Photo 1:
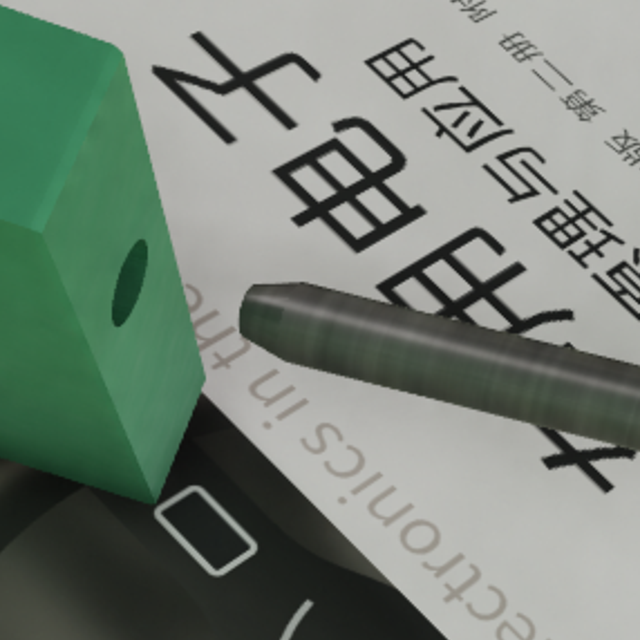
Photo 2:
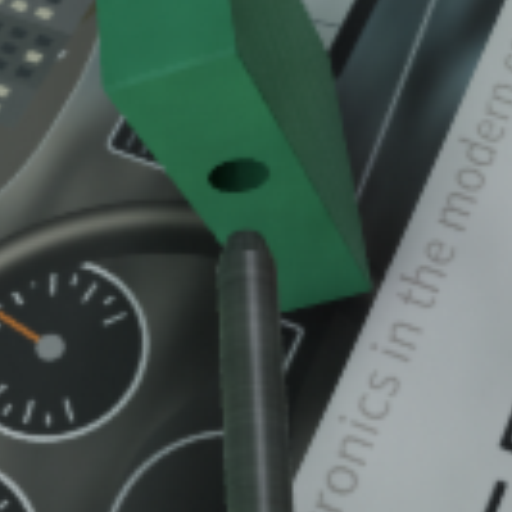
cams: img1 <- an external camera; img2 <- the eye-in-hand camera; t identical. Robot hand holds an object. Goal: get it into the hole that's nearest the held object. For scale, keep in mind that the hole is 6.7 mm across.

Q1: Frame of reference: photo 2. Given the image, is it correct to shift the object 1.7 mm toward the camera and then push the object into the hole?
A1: Not yet. That move goes the wrong way. Tilt the object's back end 3 degrees right and 11 degrees away from the camera, pivoting on its leading end. Shift the object 1.7 mm away from the camera. Then push it straight in.
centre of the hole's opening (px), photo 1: (130, 283)
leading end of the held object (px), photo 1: (250, 311)
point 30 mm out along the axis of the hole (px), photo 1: (521, 411)
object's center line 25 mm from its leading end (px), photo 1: (577, 392)
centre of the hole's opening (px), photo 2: (238, 176)
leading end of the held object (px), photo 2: (245, 241)
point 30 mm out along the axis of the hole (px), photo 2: (273, 437)
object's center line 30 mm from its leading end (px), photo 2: (259, 499)
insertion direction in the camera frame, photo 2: [-0.11, -0.92, 0.39]
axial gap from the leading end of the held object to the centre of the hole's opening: 9.1 mm
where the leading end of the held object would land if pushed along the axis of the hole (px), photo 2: (235, 168)
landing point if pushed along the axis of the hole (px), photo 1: (127, 270)
